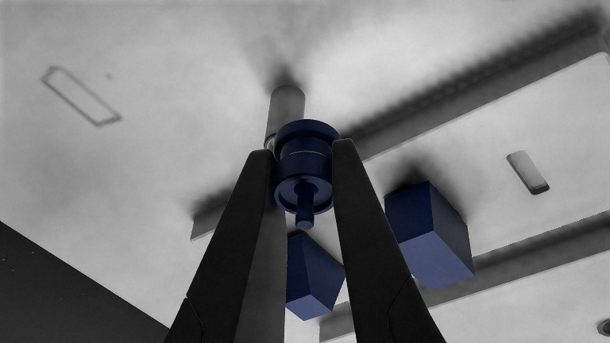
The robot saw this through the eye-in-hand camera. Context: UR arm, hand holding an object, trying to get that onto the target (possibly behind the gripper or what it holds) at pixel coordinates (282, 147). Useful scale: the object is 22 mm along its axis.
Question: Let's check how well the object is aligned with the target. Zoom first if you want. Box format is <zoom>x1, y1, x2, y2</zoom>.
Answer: <zoom>210, 40, 430, 260</zoom>
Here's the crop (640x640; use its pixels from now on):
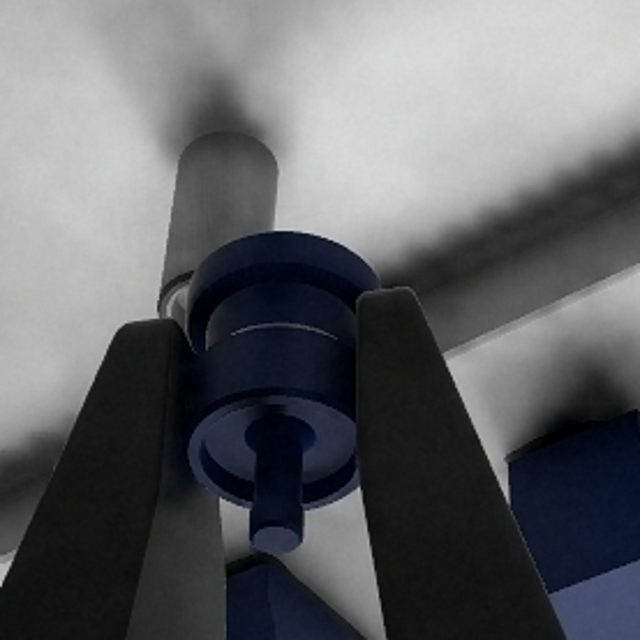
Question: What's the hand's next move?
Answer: Shift the object 5 mm left and 4 mm to the far side. Then push it straight on.
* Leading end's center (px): (285, 298)
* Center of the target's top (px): (212, 314)
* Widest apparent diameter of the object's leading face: 197 px
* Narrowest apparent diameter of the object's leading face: 137 px
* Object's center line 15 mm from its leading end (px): (279, 455)
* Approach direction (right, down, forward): [0.06, -0.72, 0.69]
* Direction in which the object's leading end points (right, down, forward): [0.03, -0.74, 0.67]
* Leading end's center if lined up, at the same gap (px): (210, 332)
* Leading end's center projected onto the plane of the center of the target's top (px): (286, 279)
